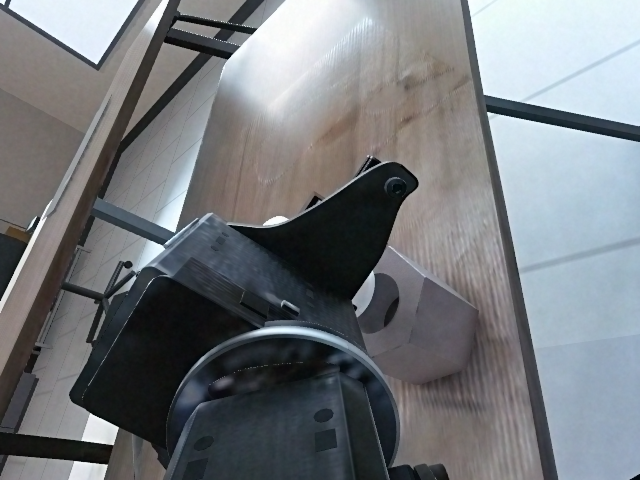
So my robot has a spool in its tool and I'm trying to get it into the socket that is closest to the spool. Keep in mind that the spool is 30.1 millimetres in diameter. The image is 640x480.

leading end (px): (349, 290)
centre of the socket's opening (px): (373, 302)
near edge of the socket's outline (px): (395, 313)
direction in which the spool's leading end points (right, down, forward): [0.71, 0.39, 0.59]
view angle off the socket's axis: 43°
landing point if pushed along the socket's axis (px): (376, 303)
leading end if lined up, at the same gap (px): (346, 289)
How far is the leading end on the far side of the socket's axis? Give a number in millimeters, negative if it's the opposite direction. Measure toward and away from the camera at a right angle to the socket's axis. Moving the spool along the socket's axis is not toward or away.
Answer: -2.3
